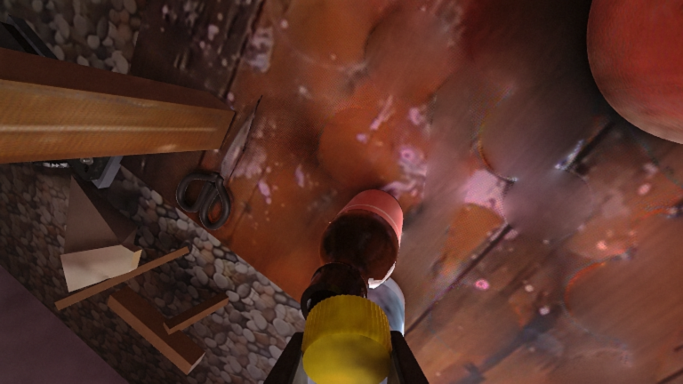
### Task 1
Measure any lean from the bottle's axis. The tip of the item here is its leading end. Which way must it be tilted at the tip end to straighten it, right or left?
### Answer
right
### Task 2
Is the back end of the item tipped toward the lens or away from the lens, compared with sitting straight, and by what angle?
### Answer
Away from the lens, 4°
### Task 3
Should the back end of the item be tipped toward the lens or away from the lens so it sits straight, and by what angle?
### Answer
Toward the lens, 4°
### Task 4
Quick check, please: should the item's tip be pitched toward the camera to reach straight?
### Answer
No
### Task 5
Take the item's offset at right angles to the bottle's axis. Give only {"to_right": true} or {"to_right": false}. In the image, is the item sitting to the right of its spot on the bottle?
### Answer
{"to_right": true}
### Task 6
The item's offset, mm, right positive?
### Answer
9 mm
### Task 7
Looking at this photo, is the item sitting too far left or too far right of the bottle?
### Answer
It's sitting too far right.
